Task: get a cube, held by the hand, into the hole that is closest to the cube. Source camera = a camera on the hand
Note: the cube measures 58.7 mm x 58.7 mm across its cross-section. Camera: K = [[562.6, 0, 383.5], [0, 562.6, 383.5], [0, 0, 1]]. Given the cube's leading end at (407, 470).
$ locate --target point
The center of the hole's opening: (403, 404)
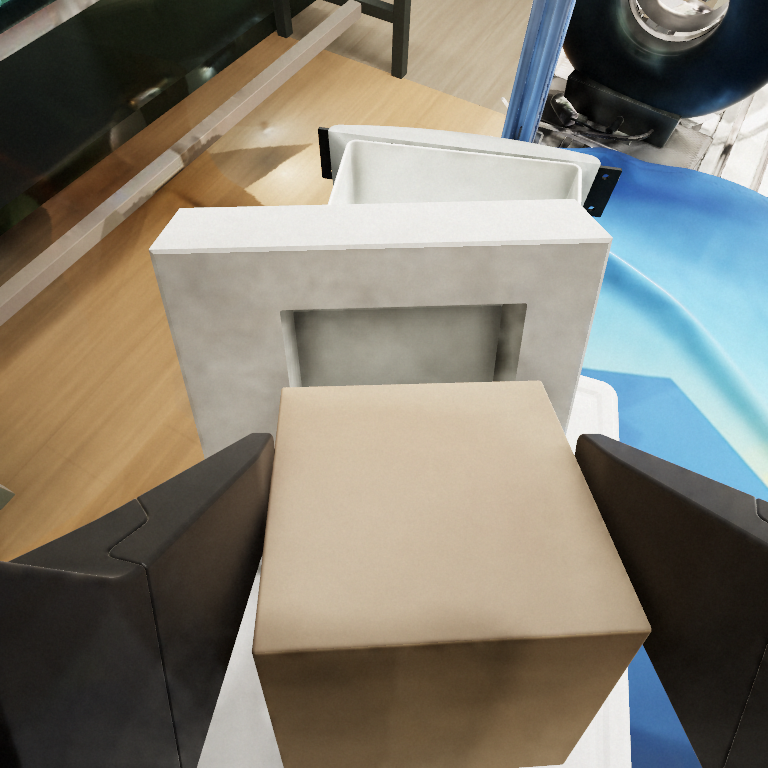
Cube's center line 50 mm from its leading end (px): (433, 670)
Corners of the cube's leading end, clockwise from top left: (281, 386), (541, 379), (501, 534), (300, 543)
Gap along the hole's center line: 16.9 mm
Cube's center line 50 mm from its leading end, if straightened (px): (427, 662)
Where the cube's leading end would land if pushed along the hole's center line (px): (402, 428)
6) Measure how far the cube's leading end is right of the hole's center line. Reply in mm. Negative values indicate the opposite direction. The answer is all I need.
-0.8
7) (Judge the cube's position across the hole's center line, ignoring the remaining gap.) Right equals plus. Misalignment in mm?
-0.8 mm
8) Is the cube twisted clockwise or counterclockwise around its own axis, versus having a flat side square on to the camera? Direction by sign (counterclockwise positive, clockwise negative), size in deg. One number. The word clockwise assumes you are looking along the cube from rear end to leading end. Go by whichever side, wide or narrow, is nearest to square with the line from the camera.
-8
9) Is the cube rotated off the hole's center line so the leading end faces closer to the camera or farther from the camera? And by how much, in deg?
Closer, 4°
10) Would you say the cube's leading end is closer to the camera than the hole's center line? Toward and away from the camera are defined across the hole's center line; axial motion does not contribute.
No
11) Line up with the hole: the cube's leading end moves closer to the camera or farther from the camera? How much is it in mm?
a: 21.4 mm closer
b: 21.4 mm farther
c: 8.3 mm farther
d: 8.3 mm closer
d
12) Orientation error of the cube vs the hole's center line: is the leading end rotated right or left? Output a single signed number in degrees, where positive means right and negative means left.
-1
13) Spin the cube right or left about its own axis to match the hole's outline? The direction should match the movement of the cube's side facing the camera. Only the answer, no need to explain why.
Left
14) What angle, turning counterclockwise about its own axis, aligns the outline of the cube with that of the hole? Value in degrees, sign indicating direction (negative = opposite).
+2
